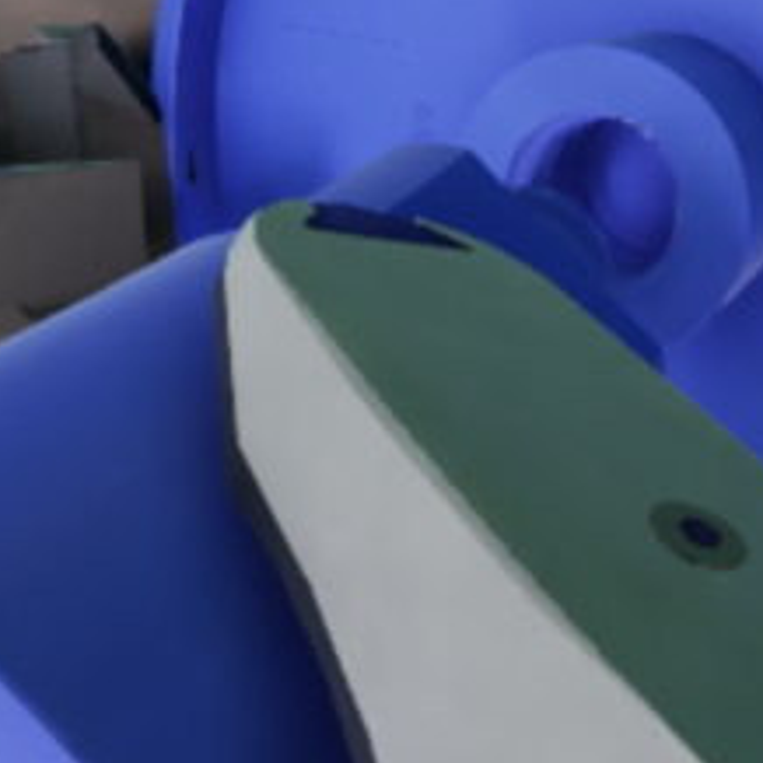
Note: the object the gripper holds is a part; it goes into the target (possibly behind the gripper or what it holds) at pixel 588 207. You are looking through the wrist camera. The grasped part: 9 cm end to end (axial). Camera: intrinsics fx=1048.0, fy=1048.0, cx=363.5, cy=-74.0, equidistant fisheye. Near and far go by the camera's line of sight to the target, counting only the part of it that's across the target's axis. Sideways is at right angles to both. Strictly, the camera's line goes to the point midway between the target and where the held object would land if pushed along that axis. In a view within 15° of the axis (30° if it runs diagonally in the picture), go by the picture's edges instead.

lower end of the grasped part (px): (538, 251)
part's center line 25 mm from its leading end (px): (448, 345)
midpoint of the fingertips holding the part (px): (188, 402)
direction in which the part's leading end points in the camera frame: [0.49, -0.10, 0.87]
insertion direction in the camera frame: [0.60, 0.02, 0.80]
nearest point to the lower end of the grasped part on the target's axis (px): (526, 238)
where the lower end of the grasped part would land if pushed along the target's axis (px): (599, 218)

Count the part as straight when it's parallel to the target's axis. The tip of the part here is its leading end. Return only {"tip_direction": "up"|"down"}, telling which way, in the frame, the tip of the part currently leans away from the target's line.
{"tip_direction": "up"}

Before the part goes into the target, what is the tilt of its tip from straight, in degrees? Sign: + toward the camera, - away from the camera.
-2°

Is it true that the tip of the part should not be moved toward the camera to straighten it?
No
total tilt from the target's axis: 10°
